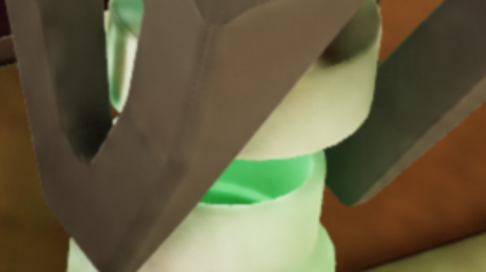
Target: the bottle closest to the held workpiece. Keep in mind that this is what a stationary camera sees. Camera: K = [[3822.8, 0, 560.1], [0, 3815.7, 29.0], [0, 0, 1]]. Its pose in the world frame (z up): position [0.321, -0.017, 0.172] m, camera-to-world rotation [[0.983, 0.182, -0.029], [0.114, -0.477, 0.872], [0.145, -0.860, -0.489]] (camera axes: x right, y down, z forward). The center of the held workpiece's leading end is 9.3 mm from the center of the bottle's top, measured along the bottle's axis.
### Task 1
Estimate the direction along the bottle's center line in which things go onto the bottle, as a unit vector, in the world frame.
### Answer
[0.00, 0.00, -1.00]
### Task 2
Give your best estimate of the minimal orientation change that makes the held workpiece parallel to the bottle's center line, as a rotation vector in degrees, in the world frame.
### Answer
[0, 1, 0]
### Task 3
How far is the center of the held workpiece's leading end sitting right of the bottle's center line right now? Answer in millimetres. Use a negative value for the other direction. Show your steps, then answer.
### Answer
Leading end at x=237, y=90, bottle at x=215, y=149
Gap along the axis ≈ 9.3 mm
Pushed straight on, it lands at x=228, y=162
Its miss has a component of 15.0 px right
Scale that way ≈ 9.05 px/mm
Offset = 15.0 / 9.05 = 1.7 mm
Final answer: +1.7
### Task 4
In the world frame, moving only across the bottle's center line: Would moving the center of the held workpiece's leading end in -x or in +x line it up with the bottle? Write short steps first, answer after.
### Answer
Move right ≈ -1.7 mm, along [0.99, 0.13, 0.00]
Move away from the camera ≈ 2.4 mm, along [-0.13, 0.99, 0.00]
x: -1.7 × 0.99 + 2.4 × -0.13 = -2.0 mm
Final answer: -x
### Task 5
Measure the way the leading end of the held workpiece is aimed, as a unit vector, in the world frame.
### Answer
[0.01, 0.01, -1.00]
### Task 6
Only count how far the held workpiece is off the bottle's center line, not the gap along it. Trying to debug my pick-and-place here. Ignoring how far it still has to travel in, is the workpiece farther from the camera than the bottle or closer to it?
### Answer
Closer
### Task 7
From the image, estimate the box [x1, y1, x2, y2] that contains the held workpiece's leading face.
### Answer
[103, 21, 371, 163]
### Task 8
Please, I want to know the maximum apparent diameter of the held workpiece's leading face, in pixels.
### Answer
270
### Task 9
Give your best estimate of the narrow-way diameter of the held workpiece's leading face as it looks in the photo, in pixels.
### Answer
138
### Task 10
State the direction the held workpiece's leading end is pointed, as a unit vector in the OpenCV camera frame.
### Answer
[-0.13, 0.86, 0.49]
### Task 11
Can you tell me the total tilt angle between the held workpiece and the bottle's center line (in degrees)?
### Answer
1
